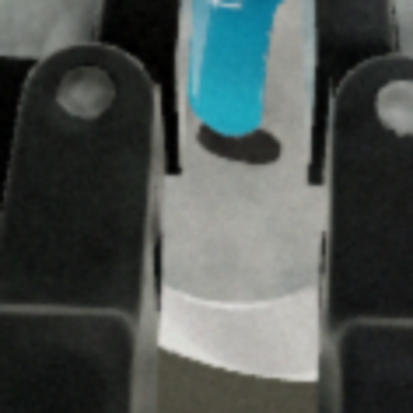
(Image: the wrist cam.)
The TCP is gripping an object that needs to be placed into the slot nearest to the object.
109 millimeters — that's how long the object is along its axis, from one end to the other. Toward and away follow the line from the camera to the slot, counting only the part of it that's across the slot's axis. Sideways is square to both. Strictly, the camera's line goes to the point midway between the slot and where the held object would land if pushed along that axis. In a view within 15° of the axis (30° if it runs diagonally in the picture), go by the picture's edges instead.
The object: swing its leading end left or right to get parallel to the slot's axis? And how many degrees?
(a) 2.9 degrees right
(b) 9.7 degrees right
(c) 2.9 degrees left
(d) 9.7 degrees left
b
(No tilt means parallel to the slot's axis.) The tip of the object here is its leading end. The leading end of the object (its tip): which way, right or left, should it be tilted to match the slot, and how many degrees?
Right, 9.7°
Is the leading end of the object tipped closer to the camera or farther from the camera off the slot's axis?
farther
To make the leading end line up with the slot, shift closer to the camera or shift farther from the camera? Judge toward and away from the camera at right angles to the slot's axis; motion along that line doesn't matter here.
farther
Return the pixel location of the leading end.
(224, 128)
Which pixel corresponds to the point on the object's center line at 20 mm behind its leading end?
(227, 79)
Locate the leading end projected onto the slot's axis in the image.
(223, 108)
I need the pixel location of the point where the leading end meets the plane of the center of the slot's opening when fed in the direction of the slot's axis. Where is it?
(239, 161)
